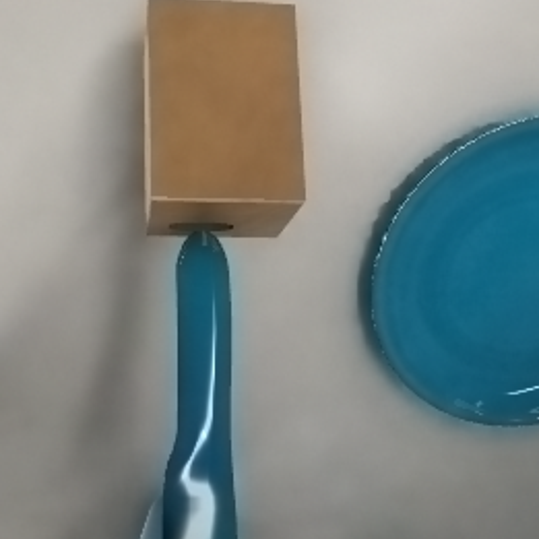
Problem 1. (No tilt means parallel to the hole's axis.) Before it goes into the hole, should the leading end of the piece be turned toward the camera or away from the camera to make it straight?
away

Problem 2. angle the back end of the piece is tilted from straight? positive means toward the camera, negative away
-11°

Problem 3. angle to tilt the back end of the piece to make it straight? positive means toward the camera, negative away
+11°
